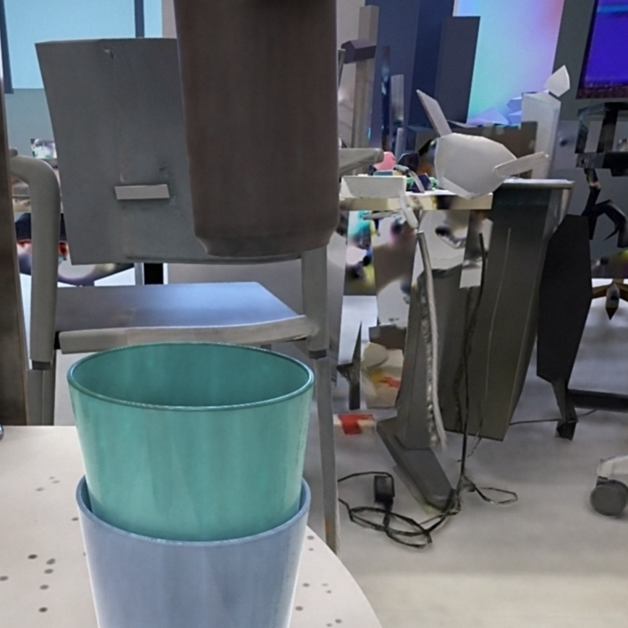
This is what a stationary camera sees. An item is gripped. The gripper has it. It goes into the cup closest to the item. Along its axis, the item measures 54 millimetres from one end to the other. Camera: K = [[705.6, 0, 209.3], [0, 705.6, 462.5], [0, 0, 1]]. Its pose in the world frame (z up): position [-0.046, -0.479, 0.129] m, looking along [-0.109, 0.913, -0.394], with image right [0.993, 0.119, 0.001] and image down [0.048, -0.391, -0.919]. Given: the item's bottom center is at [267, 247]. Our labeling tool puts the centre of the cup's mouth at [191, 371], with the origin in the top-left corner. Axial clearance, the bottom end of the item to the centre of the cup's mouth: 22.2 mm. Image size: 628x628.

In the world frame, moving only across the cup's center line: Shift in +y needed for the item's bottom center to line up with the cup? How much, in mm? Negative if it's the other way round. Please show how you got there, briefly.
Move right ≈ -14.4 mm, along [1.00, 0.09, 0.00]
Move away from the camera ≈ -10.0 mm, along [-0.09, 1.00, 0.00]
y: -14.4 × 0.09 + -10.0 × 1.0 = -11.3 mm
Answer: -11.3

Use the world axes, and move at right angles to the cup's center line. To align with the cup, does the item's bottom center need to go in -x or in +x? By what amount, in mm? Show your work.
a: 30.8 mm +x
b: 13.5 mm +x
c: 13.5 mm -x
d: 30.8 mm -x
Move right ≈ -14.4 mm, along [1.00, 0.09, 0.00]
Move away from the camera ≈ -10.0 mm, along [-0.09, 1.00, 0.00]
x: -14.4 × 1.0 + -10.0 × -0.09 = -13.5 mm
Answer: c

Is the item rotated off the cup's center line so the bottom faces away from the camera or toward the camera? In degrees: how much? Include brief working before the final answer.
Bottom at [267, 247]
30 mm back along its center line: [258, 72]
If it were straight, that would be at [272, 72]
The difference has a component of 0.3 px toward the camera
At about 0.69 px/mm, that's 0.3 / 0.69 = 0.4 mm
Its top leans asin(0.4 / 30) = 1° that way, so its bottom points away from the camera
Answer: away, 1°

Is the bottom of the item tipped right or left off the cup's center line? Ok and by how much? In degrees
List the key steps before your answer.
Bottom at [267, 247]
30 mm back along its center line: [258, 72]
If it were straight, that would be at [272, 72]
The difference has a component of 14.5 px left
At about 5.64 px/mm, that's 14.5 / 5.64 = 2.6 mm
Its top leans asin(2.6 / 30) = 5° that way, so its bottom points right
Answer: right, 5°

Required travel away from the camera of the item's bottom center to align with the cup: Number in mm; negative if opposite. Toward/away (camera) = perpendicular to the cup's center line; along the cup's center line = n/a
-10.0

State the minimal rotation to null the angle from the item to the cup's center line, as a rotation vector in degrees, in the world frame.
[-1, 5, 0]

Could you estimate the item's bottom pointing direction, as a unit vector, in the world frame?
[0.08, 0.02, -1.00]

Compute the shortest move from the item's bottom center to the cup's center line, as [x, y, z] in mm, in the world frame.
[-13.5, -11.3, 0.0]

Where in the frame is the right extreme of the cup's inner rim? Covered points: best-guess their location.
[309, 372]

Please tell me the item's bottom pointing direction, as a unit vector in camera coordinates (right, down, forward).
[0.09, 0.91, 0.40]
